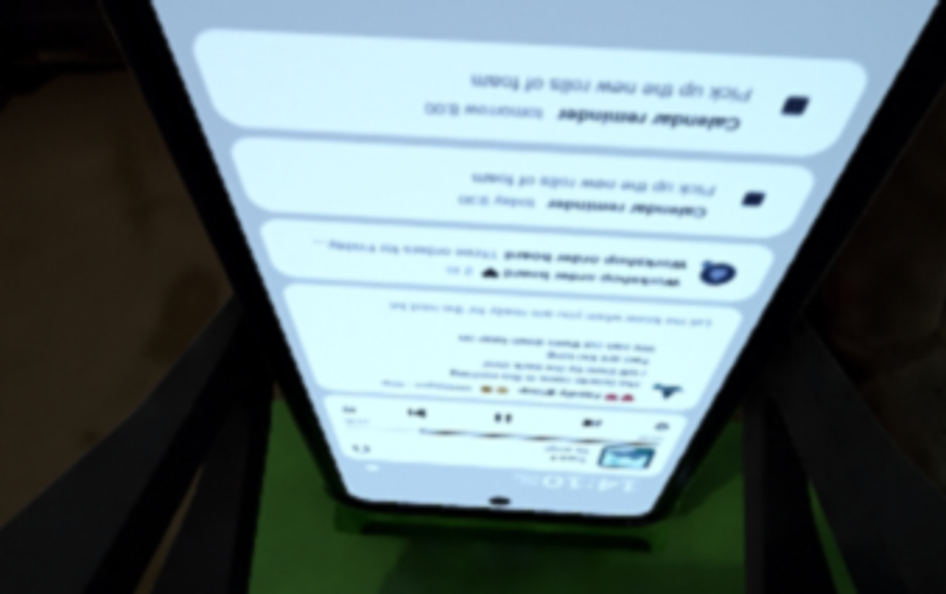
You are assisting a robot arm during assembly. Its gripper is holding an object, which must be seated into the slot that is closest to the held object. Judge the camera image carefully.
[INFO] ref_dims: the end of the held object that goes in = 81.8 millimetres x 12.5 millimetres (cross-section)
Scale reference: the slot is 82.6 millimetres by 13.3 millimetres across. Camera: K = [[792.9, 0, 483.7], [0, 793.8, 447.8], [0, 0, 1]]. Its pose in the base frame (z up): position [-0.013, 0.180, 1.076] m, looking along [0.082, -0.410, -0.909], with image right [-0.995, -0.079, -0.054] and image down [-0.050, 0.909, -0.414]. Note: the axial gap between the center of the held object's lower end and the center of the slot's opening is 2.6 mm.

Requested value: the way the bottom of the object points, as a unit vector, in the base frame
[0.06, 0.01, -1.00]
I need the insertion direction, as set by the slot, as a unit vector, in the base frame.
[0.00, 0.00, -1.00]
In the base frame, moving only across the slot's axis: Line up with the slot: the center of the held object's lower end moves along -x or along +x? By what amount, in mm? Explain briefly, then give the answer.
Move right ≈ -0.5 mm, along [-0.99, -0.17, 0.00]
Move to the far side ≈ -3.1 mm, along [0.17, -0.99, 0.00]
x: -0.5 × -0.99 + -3.1 × 0.17 = 0.0 mm
Answer: 0.0 mm
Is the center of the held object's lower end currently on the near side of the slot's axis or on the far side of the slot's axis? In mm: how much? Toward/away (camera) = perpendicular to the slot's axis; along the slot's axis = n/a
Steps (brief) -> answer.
Bottom at (499, 501), slot at (498, 517)
Gap along the axis ≈ 2.6 mm
Pushed straight in, it lands at (499, 505)
Its miss has a component of 11.6 px to the far side
Scale that way ≈ 3.79 px/mm
Offset = 11.6 / 3.79 = 3.1 mm
Answer: Far side, 3.1 mm
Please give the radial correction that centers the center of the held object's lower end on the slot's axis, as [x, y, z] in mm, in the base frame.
[-0.1, 3.1, 0.0]
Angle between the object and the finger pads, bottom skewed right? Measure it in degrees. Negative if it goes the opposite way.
0
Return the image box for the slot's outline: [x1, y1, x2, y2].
[331, 483, 668, 553]
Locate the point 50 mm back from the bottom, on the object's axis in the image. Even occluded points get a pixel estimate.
(504, 406)
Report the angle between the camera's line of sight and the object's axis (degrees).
21°
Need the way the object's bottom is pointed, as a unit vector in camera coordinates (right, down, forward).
[0.00, 0.42, 0.91]
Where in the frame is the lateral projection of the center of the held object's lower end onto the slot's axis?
(498, 513)
